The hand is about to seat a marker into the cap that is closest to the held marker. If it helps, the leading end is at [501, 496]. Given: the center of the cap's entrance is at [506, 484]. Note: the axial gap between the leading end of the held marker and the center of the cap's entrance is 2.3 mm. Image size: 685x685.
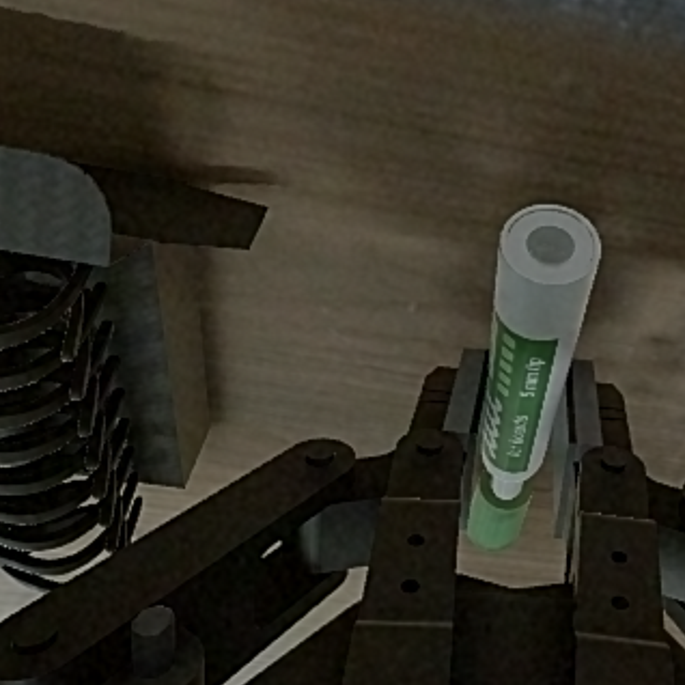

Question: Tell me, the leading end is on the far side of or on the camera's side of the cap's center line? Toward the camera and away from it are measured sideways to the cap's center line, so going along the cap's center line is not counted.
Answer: camera's side
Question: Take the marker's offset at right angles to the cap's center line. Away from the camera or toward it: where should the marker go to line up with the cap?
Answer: Away from it
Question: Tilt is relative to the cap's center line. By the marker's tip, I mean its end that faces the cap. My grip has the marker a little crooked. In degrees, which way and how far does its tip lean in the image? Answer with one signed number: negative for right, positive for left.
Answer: -3°
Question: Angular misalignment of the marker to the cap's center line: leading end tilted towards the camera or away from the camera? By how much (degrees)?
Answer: away, 10°
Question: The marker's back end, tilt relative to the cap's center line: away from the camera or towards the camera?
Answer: towards
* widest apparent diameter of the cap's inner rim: 33 px
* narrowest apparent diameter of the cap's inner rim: 30 px
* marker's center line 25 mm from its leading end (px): [508, 459]
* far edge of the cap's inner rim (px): [511, 470]
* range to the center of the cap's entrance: 26.1 cm
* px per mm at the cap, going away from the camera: 3.1
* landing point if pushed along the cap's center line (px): [500, 500]
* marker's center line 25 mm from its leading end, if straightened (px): [518, 446]
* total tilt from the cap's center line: 11°
